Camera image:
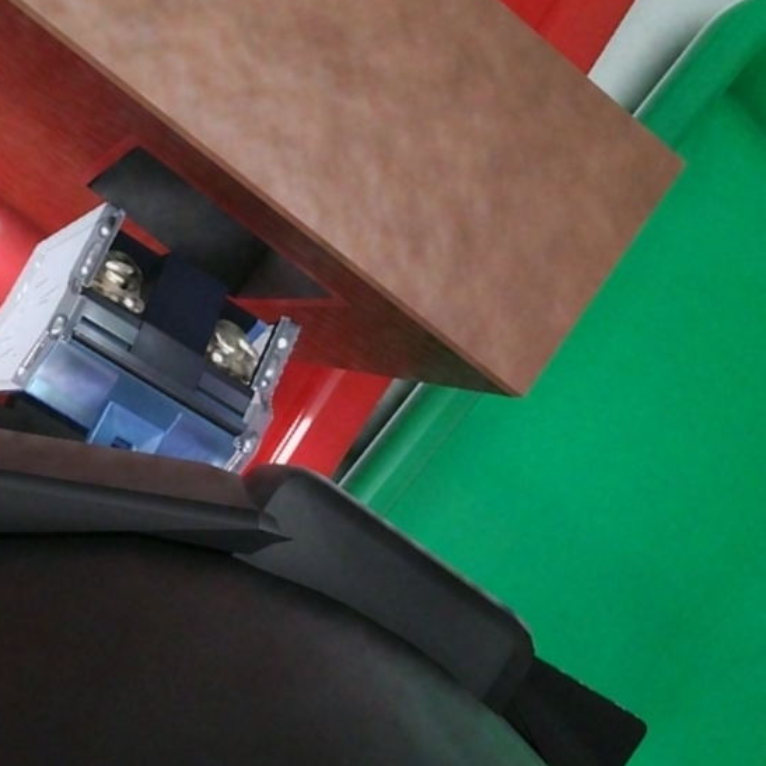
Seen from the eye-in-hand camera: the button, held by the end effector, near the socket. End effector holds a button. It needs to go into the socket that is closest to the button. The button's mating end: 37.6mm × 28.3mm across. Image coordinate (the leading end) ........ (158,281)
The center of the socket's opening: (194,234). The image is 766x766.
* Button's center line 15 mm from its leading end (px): (106,381)
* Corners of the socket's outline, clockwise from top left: (84,185), (138,143), (337,298), (233,299)
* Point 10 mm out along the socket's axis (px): (151,294)
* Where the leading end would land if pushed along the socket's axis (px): (197,228)
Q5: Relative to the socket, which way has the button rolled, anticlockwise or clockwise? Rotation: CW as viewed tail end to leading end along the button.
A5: Clockwise
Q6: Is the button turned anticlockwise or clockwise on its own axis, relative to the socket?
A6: Clockwise
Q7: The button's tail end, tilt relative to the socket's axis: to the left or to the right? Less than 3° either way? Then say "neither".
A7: Right
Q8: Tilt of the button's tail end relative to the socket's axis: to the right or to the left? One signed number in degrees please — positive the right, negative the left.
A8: +8
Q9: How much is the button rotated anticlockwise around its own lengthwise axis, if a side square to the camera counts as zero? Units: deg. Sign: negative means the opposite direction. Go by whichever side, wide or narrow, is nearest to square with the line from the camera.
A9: -16
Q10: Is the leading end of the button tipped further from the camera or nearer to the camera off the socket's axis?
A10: Further
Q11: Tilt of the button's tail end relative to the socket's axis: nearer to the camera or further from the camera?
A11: Nearer
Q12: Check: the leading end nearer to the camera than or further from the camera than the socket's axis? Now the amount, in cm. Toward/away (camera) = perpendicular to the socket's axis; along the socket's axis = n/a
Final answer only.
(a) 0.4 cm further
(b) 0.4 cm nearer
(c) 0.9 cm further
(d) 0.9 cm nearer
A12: b
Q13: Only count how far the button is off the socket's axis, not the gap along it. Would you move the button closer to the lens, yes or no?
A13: No
